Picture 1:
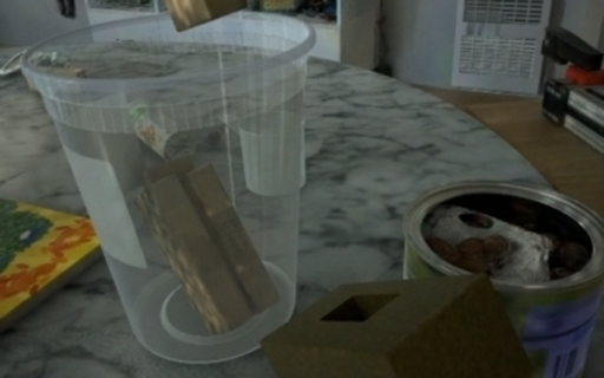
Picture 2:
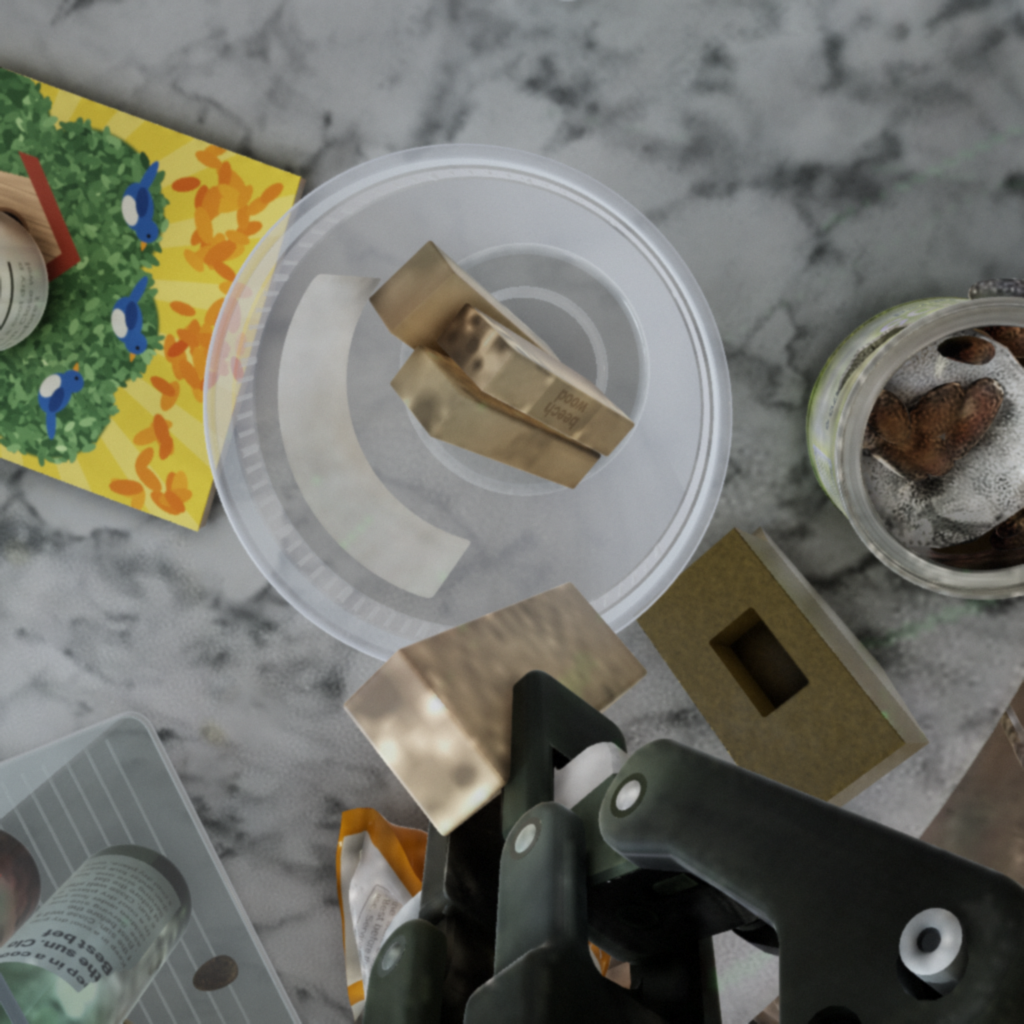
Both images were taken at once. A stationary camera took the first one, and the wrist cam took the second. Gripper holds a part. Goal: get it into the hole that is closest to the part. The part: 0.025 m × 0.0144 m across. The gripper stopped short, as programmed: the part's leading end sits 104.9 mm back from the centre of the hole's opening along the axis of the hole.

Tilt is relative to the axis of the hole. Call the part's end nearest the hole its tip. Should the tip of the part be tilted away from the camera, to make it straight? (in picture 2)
No
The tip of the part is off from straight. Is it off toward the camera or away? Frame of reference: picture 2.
away
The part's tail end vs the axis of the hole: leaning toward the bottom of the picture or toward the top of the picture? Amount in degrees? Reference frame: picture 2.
down, 13.3 degrees
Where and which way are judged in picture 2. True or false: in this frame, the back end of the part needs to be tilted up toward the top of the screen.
True
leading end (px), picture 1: (211, 20)
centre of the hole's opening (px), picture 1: (357, 307)
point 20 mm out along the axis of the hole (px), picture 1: (331, 254)
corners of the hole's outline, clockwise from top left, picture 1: (318, 320), (353, 295), (401, 293), (363, 321)
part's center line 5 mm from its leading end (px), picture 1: (206, 5)
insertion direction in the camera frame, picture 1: [0.45, 0.89, 0.05]
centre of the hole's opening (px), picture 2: (757, 661)
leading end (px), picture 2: (586, 647)
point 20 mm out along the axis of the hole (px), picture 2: (732, 657)
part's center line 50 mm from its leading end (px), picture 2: (487, 704)
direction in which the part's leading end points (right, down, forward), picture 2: [0.39, -0.08, 0.92]
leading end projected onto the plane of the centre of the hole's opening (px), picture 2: (757, 670)
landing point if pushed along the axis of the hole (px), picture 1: (357, 310)
